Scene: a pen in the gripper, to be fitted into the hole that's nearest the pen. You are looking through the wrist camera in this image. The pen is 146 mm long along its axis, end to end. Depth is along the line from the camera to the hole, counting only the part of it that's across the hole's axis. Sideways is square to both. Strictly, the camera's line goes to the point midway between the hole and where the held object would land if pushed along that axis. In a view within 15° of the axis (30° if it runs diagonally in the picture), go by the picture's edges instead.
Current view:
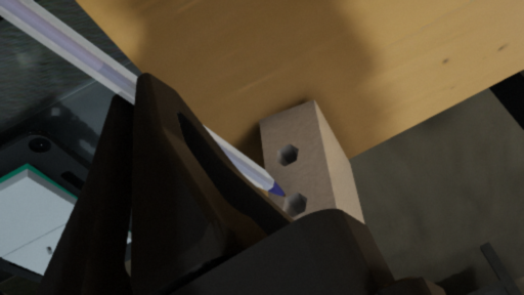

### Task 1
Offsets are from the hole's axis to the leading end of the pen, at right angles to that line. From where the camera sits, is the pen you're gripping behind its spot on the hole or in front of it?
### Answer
Behind
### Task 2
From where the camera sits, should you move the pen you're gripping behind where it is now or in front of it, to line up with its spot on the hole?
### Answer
In front
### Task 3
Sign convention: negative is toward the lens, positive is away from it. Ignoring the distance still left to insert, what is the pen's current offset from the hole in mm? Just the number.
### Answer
3.5
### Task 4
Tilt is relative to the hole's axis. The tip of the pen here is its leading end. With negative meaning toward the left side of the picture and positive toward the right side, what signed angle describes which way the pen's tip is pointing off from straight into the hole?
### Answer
+10°
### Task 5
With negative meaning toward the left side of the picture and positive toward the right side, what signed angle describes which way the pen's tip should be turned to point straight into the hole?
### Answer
-10°
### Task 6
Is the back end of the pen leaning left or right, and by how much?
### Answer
Left, 10°
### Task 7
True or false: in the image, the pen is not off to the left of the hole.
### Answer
False
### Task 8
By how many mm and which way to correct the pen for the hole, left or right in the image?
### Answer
0.9 mm right
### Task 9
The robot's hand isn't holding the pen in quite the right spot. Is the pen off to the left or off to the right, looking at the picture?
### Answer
It's off to the left.
